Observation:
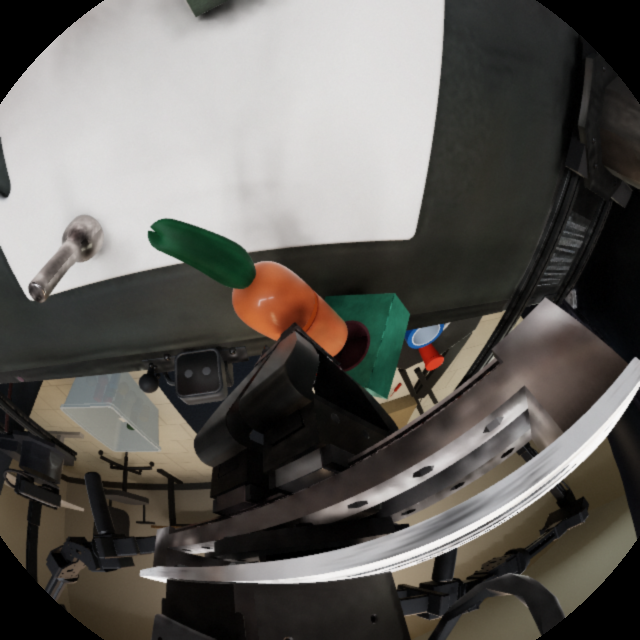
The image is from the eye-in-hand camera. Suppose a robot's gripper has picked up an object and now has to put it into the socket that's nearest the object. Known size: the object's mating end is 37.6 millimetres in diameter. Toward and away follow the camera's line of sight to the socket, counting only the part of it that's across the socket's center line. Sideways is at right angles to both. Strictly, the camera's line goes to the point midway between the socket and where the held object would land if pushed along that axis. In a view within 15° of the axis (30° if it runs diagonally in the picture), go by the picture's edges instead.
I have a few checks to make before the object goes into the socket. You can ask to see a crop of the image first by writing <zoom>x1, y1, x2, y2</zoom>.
<zoom>190, 170, 450, 430</zoom>
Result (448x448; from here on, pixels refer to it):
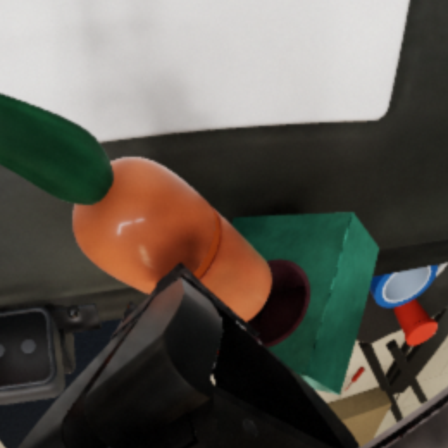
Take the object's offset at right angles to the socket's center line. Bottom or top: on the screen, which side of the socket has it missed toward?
bottom
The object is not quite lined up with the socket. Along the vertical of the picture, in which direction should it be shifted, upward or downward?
Upward
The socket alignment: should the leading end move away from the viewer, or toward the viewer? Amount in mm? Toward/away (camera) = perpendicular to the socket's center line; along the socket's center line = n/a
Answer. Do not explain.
toward, 2.3 mm
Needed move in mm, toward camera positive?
2.3 mm
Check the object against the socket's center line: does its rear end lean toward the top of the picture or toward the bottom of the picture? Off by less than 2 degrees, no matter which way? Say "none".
none
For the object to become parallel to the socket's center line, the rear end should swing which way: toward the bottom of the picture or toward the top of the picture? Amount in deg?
up, 1 degree
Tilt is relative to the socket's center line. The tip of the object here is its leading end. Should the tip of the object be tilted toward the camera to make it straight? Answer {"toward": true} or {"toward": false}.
{"toward": true}
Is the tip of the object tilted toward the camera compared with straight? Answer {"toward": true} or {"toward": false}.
{"toward": false}
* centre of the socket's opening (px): [266, 302]
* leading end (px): [235, 288]
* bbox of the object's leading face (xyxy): [201, 251, 272, 327]
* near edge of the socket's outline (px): [295, 323]
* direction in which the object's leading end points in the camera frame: [0.56, 0.42, 0.71]
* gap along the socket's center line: 17.8 mm
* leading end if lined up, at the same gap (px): [242, 285]
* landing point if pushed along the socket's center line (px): [259, 305]
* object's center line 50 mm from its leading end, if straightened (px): [150, 226]
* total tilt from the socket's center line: 5 degrees
